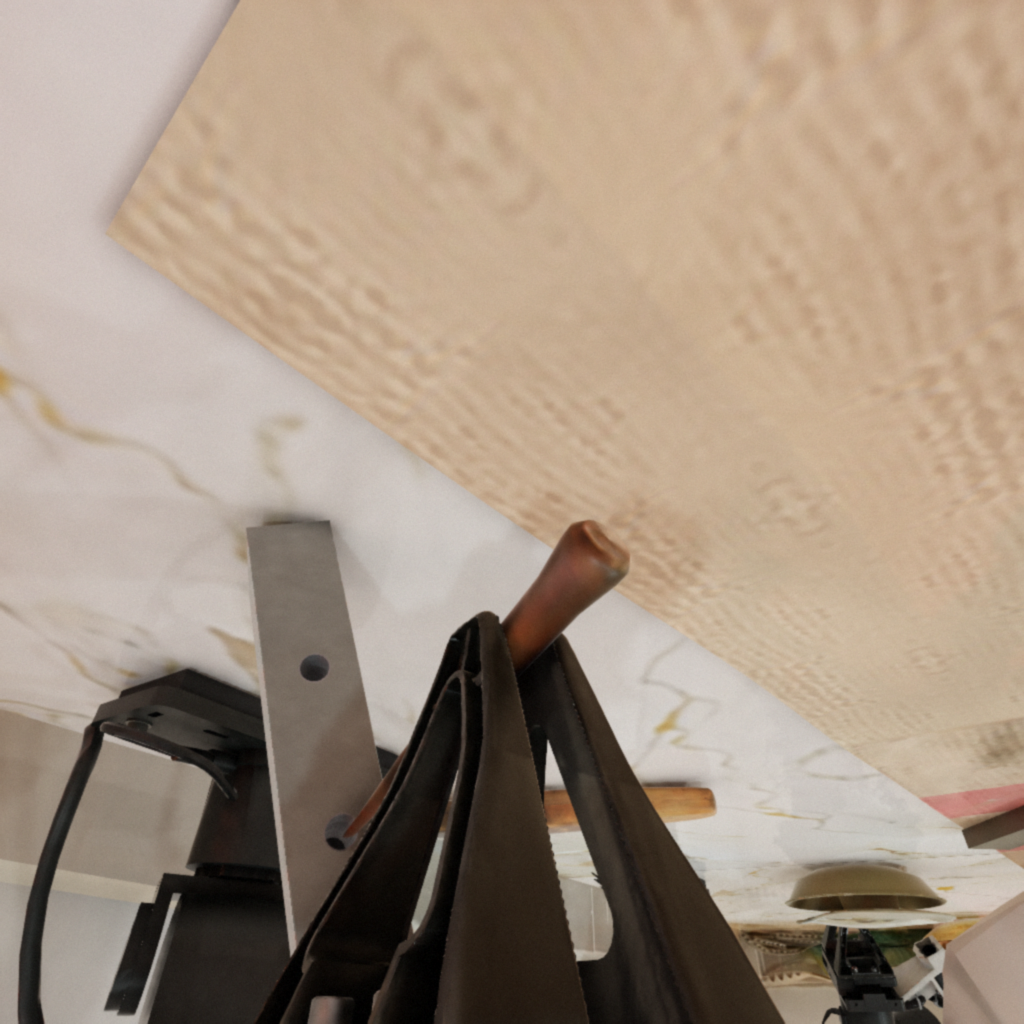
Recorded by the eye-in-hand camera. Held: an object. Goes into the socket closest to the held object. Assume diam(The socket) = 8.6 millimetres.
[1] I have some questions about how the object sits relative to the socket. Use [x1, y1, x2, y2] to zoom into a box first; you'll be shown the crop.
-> [300, 790, 400, 890]
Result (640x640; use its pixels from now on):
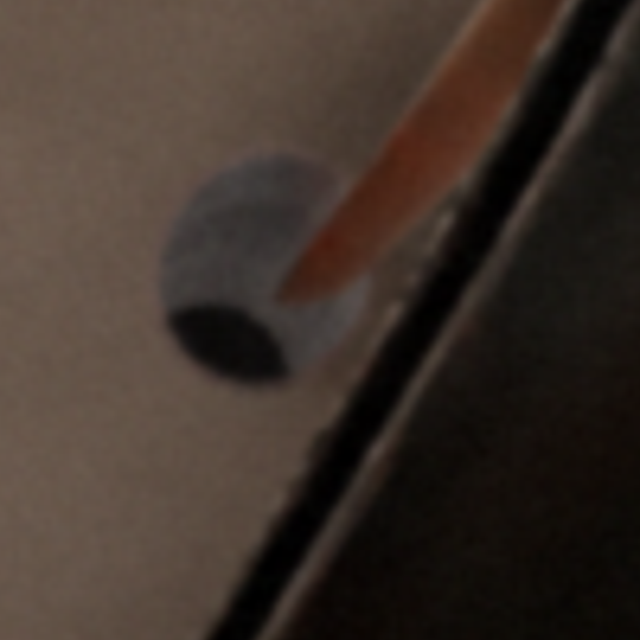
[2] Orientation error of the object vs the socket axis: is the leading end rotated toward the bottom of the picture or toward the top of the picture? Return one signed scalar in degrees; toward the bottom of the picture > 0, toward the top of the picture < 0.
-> 19
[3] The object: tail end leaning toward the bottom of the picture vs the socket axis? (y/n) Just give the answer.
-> no
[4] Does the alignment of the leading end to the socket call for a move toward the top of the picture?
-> yes
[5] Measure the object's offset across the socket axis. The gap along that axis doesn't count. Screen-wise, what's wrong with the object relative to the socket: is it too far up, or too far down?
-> It's too far down on the screen.
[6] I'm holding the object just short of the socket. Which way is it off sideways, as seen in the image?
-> Right.
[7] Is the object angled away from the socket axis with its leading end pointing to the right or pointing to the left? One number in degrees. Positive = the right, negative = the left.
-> -17
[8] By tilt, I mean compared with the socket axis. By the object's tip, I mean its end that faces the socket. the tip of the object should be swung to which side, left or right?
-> right
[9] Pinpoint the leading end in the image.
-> (306, 296)
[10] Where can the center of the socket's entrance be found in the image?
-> (266, 267)
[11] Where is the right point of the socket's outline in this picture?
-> (370, 273)
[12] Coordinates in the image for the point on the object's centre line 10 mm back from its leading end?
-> (418, 170)
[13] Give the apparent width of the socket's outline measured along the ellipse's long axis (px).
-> 232
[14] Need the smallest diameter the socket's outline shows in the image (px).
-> 203
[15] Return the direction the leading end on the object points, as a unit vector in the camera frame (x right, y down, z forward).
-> [-0.56, 0.72, 0.41]
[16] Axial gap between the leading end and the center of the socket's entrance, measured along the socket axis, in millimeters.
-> Unclear when looking along the axis: probably 1 to 21 mm. A side view would help.
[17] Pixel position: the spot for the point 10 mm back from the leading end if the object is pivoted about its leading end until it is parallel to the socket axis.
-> (332, 249)
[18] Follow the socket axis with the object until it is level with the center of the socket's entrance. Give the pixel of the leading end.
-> (298, 311)
